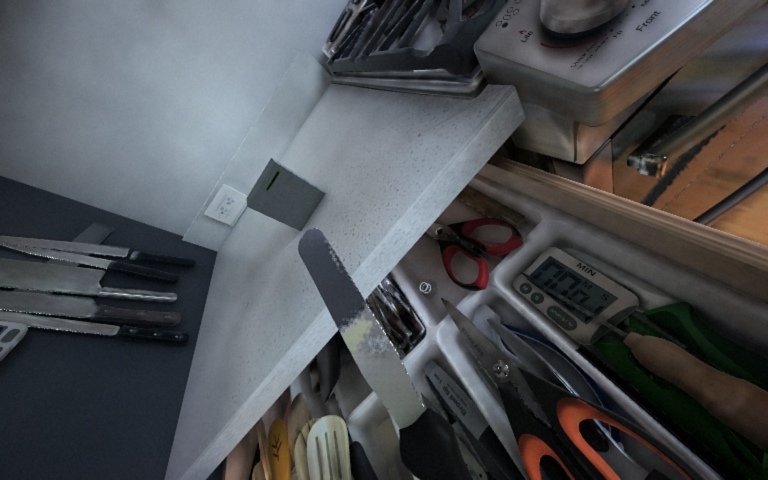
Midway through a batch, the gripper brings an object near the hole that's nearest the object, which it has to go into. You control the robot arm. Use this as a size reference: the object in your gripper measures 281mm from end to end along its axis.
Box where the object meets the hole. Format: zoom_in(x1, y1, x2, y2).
zoom_in(190, 150, 460, 420)
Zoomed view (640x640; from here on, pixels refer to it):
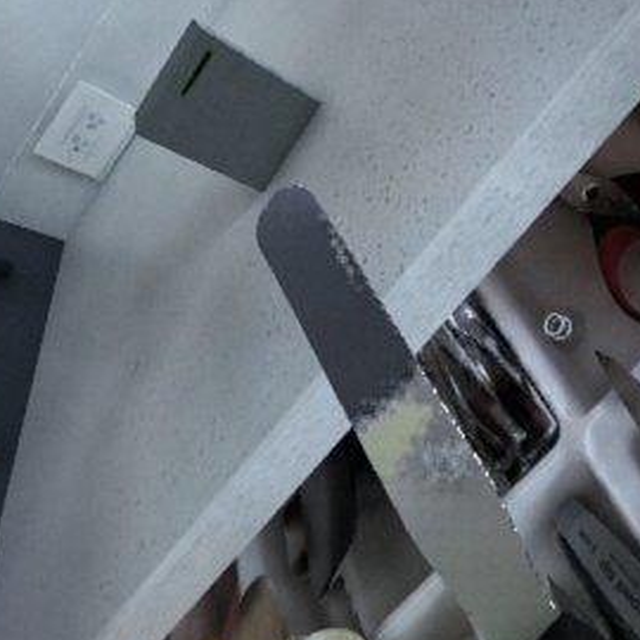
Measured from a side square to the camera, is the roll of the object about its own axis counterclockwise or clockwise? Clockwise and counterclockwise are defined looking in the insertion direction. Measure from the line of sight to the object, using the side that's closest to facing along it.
counterclockwise
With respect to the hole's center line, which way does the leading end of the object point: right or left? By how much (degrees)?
left, 8.2°
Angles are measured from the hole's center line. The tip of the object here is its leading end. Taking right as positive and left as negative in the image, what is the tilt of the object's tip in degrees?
-8.2°
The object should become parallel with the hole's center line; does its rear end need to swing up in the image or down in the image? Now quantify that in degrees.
up, 26.3°
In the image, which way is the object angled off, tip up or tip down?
Tip up
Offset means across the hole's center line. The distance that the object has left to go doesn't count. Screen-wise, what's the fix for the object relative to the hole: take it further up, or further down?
Take it further up on the screen.
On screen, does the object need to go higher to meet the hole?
Yes
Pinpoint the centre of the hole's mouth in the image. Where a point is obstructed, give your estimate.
(196,73)
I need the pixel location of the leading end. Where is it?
(271,198)
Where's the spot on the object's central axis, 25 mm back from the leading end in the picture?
(303,253)
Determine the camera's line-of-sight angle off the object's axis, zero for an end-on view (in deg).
54.6°
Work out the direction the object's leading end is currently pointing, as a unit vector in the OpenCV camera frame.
[-0.56, -0.73, 0.40]
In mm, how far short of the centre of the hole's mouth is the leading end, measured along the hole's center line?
Hard to tell when looking along the axis: roughly 145 to 182 mm. A look from the side would settle it.
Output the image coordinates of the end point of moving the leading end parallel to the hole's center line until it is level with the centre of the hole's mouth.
(203,79)
